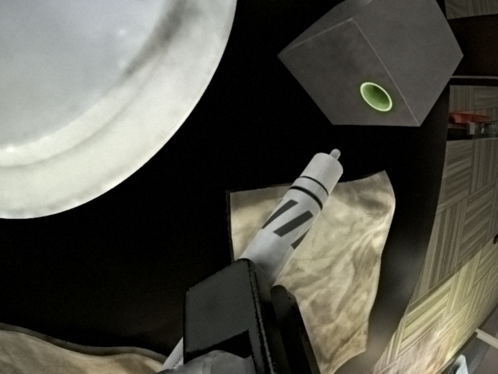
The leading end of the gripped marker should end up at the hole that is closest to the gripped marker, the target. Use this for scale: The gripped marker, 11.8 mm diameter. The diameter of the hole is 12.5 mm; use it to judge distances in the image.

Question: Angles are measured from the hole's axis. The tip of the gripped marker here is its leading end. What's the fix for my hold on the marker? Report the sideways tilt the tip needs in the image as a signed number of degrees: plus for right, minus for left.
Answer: 5°
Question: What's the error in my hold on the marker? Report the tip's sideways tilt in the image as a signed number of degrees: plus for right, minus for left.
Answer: -5°
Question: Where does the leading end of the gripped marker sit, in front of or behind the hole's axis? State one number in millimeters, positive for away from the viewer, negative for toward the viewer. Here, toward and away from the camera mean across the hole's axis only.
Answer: -0.6
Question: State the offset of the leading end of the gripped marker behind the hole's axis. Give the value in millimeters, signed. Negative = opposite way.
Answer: -0.6
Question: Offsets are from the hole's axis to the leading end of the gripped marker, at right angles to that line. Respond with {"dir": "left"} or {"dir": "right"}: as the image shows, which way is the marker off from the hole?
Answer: {"dir": "right"}
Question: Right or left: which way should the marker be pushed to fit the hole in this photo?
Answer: It should be pushed to the left.
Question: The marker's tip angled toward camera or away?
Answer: away
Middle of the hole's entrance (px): (375, 97)
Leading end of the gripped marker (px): (337, 150)
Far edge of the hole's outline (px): (370, 103)
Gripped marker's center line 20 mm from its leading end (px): (309, 193)
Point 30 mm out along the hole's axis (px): (329, 152)
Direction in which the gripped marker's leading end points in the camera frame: [0.53, -0.71, 0.46]
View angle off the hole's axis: 55 degrees
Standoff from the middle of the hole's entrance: 27.6 mm
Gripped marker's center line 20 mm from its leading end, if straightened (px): (301, 194)
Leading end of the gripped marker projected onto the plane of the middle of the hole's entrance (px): (379, 99)
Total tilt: 17 degrees
